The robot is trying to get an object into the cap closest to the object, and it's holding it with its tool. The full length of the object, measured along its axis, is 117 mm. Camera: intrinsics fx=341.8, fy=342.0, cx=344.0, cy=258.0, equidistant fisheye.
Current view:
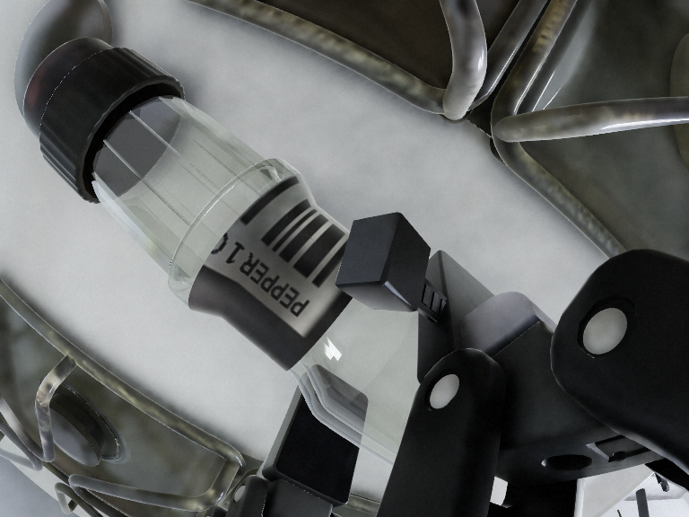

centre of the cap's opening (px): (134,143)
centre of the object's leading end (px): (144,151)
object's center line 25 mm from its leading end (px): (201,203)
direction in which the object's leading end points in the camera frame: [-0.78, -0.63, -0.02]
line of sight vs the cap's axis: 59.0 deg
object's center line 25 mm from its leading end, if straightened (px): (207,202)
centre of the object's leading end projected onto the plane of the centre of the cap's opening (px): (134,143)

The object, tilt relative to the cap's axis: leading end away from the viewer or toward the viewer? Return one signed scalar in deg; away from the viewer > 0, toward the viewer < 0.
+7.6

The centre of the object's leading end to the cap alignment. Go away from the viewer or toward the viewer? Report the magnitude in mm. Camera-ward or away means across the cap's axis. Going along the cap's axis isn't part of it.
0 mm
